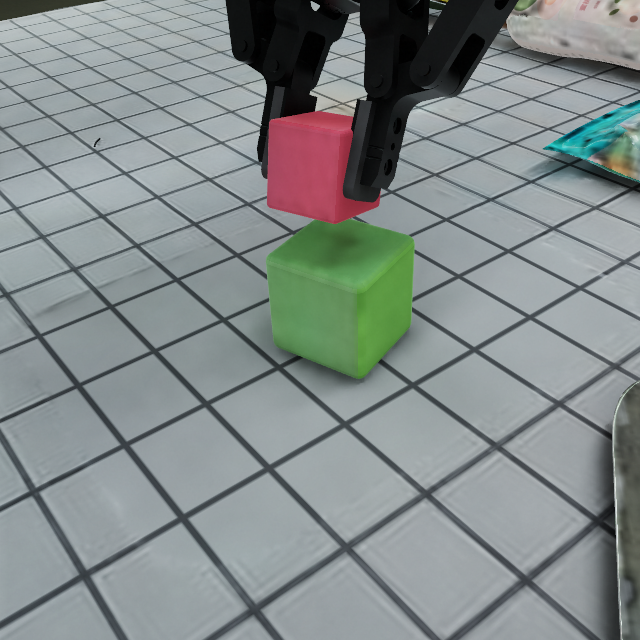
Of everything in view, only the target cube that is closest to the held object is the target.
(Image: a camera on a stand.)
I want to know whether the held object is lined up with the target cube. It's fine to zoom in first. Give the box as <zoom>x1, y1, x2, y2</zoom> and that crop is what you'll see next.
<zoom>150, 60, 410, 320</zoom>
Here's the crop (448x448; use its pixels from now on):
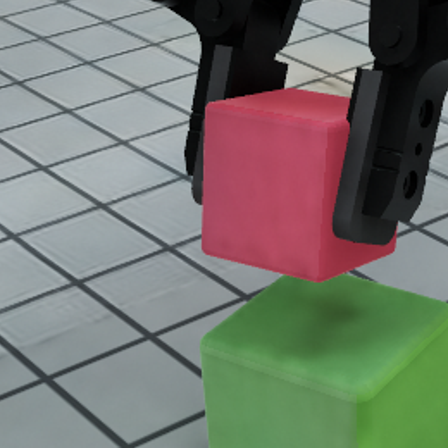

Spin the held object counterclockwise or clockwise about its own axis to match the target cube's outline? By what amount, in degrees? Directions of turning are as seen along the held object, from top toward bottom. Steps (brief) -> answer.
Across its bottom, its midline runs from [241, 240] to [360, 269]
Matched to the target cube, that would run from [241, 240] to [360, 269]
So it's rolled about 0°
=> 0 deg

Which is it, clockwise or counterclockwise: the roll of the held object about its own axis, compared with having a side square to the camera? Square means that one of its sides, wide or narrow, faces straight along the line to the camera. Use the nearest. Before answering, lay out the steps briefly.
Across its bottom, its midline runs from [241, 240] to [360, 269]
Square to the camera, that would run from [228, 250] to [370, 258]
So it's rolled about 32° clockwise
=> Clockwise

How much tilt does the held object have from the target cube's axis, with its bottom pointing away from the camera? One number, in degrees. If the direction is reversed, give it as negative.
-12

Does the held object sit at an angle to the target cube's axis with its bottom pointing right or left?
Left

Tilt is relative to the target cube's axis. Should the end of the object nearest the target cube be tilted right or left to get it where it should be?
right

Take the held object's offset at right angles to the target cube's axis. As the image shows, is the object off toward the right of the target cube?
No

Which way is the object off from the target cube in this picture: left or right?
left
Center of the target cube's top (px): [328, 318]
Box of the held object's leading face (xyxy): [198, 227, 397, 285]
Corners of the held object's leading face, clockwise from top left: [198, 254], [281, 227], [397, 254], [320, 285]
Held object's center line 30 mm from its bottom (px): [306, 131]

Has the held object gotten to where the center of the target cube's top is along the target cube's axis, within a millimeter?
No
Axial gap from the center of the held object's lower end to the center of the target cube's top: 16.8 mm
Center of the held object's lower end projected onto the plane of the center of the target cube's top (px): [301, 313]
